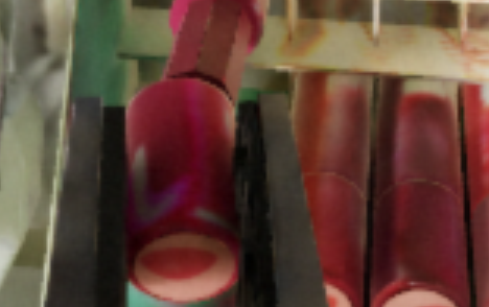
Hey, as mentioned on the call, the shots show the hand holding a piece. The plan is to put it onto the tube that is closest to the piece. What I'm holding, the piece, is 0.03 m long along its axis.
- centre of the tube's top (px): (194, 104)
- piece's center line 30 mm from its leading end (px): (184, 266)
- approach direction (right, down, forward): [0.11, -0.50, 0.86]
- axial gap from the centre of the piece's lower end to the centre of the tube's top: 6.9 mm
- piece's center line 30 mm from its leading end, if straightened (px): (146, 237)
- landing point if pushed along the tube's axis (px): (186, 93)
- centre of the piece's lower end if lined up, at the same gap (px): (188, 128)
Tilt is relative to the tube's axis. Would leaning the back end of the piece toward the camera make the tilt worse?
No
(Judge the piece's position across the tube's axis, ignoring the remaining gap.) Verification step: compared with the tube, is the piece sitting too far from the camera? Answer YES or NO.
NO
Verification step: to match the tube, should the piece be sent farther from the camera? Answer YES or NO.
YES
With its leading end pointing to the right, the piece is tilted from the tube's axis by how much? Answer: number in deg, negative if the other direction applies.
-11.6
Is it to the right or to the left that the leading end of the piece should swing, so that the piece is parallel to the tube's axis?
right
